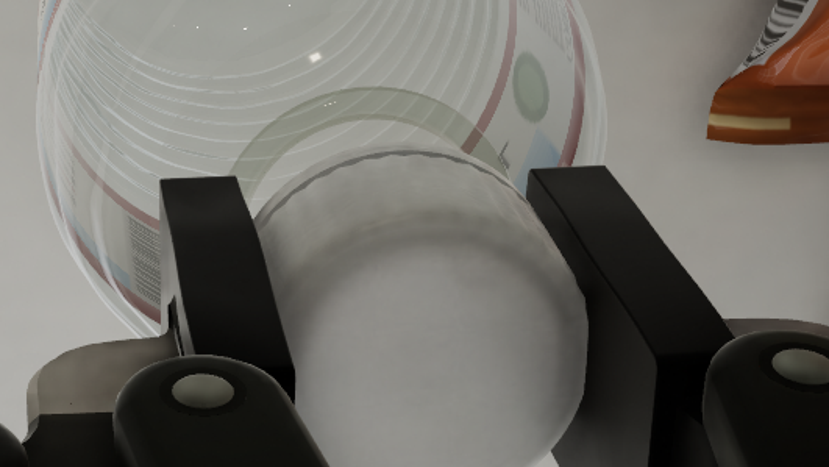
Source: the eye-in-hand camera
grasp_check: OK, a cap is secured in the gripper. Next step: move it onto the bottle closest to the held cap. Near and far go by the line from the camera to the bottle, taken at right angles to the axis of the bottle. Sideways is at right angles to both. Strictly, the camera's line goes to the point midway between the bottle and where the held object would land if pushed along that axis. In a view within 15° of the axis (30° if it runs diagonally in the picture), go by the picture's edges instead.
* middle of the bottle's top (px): (366, 237)
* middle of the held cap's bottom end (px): (390, 294)
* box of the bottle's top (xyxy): [214, 91, 520, 375]
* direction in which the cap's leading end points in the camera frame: [-0.03, -0.38, 0.92]
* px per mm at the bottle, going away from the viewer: 9.5
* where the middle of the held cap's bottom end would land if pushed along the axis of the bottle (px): (358, 221)
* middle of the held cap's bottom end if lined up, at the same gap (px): (399, 311)
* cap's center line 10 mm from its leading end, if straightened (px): (411, 341)

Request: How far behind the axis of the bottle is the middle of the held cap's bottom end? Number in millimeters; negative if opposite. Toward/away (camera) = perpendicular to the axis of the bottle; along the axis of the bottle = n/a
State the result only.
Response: -1.9

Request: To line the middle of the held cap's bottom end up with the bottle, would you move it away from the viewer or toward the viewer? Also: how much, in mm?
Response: 1.9 mm away

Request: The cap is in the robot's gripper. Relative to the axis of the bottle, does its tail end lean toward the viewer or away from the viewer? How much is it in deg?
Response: 1° away
